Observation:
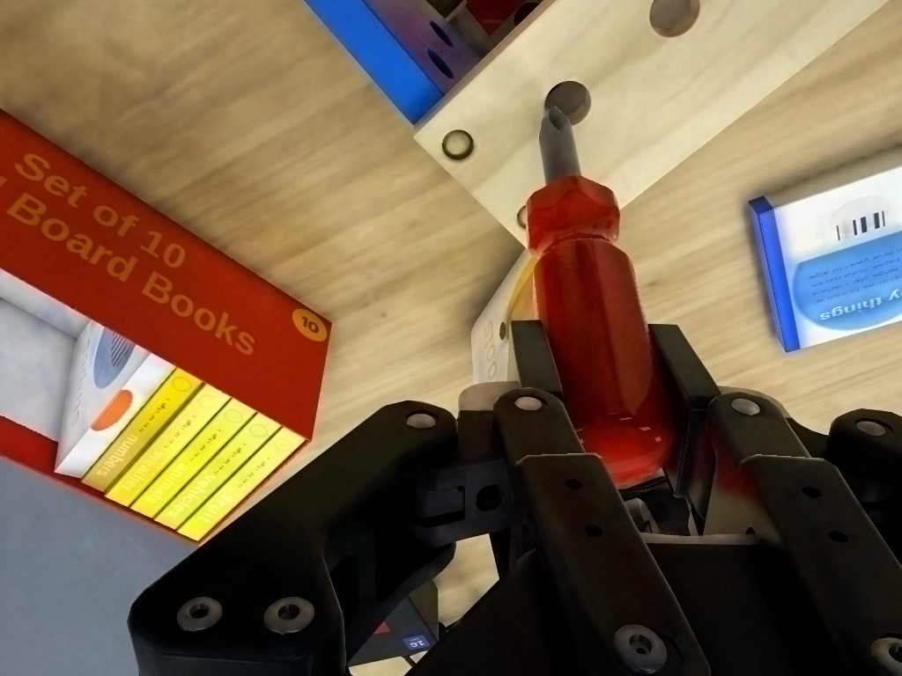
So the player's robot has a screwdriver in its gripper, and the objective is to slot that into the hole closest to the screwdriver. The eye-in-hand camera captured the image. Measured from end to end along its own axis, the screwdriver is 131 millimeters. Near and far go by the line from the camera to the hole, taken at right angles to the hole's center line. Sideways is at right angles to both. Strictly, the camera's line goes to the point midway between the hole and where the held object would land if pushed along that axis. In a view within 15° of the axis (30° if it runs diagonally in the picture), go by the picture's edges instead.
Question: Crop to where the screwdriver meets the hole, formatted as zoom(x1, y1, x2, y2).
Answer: zoom(470, 50, 600, 180)
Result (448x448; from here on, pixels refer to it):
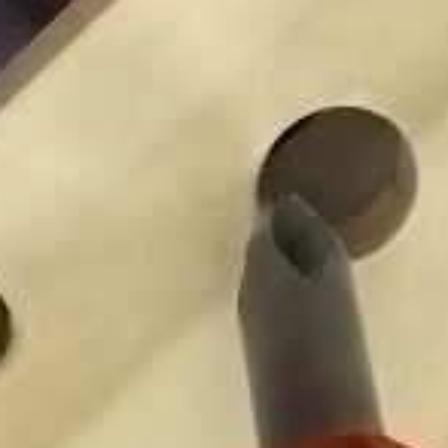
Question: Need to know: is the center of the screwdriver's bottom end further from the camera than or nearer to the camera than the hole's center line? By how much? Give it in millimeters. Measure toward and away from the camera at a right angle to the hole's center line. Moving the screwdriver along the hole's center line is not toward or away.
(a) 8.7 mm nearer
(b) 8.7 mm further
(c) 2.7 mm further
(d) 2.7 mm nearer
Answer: d
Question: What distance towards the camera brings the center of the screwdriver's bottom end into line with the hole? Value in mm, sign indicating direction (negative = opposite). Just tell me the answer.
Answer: -2.7
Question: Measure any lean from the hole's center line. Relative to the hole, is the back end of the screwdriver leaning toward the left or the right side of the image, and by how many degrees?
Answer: Toward the left side, 5.0 degrees
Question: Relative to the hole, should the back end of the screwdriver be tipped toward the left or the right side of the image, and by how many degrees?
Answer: Toward the right side, 5.0 degrees
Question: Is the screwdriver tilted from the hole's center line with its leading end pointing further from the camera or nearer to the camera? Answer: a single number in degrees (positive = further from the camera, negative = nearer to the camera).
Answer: -7.8
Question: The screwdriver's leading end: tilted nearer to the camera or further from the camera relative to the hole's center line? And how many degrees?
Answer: 7.8° nearer
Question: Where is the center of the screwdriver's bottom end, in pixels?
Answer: (280, 210)
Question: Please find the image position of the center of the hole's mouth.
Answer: (337, 187)
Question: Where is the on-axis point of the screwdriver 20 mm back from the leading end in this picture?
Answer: (302, 332)
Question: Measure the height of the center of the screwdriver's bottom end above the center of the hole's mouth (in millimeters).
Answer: 6.3
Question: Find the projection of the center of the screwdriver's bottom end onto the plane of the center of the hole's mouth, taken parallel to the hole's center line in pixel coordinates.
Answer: (271, 185)
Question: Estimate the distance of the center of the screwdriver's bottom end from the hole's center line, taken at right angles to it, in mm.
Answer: 6.1
